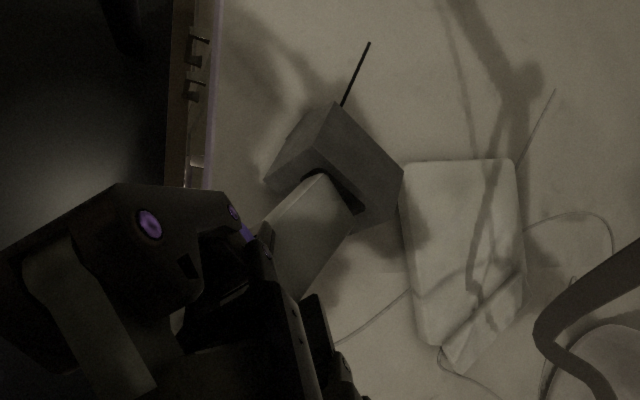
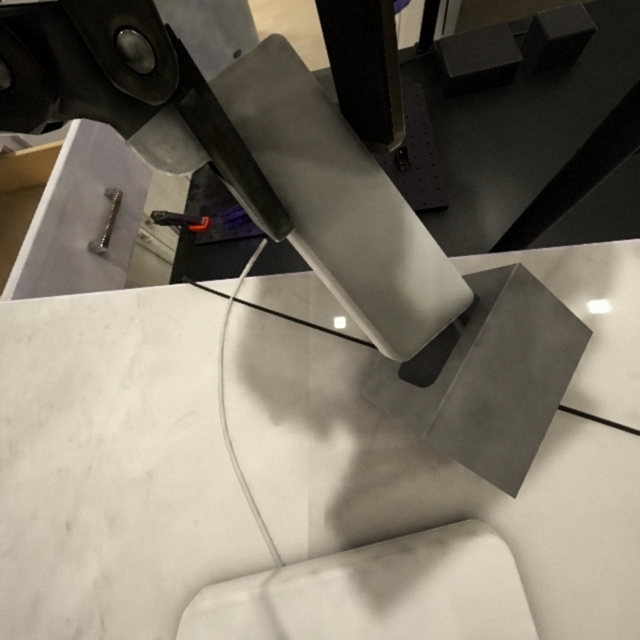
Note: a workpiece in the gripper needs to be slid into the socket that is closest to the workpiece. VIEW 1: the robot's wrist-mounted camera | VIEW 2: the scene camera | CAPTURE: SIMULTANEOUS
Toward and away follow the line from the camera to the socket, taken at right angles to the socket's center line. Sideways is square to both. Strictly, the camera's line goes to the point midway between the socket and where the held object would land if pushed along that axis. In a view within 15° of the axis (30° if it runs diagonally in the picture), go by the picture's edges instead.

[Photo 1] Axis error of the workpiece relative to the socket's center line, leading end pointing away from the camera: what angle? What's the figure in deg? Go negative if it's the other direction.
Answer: 5.7

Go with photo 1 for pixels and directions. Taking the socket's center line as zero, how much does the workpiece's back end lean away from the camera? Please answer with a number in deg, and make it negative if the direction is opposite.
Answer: -5.7

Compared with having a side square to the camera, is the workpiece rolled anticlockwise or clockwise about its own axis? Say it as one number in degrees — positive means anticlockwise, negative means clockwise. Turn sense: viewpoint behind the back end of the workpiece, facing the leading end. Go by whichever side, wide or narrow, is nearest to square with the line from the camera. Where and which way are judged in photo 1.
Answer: -23.2

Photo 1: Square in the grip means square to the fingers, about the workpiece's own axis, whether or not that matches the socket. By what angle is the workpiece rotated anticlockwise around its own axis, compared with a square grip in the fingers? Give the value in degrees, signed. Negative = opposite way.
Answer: 1.9

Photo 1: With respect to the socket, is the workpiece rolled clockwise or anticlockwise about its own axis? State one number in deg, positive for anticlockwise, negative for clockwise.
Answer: -6.7

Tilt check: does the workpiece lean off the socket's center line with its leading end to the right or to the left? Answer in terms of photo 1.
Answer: Right

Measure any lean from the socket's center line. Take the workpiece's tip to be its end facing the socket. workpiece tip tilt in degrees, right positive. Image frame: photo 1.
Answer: 14.2

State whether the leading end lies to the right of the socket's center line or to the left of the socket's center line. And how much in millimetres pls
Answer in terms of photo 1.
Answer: 0.9 mm right

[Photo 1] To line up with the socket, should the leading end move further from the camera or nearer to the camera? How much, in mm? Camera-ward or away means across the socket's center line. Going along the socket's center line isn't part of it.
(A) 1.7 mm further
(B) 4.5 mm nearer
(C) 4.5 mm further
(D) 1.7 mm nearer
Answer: A

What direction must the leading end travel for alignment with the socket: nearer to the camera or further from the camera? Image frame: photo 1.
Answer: Further
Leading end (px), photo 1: (332, 199)
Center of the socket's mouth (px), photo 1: (332, 194)
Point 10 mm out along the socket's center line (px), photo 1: (328, 206)
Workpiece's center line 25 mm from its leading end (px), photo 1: (311, 223)
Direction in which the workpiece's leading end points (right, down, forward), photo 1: [0.50, -0.55, 0.67]
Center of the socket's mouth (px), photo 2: (435, 338)
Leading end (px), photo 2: (430, 331)
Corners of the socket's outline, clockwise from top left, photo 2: (440, 298), (485, 292), (429, 391), (394, 376)
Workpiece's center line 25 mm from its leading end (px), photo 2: (392, 283)
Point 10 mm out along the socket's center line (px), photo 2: (418, 324)
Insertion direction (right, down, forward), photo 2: [0.80, 0.56, 0.19]
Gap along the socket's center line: 5.2 mm
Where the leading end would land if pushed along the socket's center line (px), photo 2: (439, 338)
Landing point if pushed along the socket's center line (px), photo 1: (334, 193)
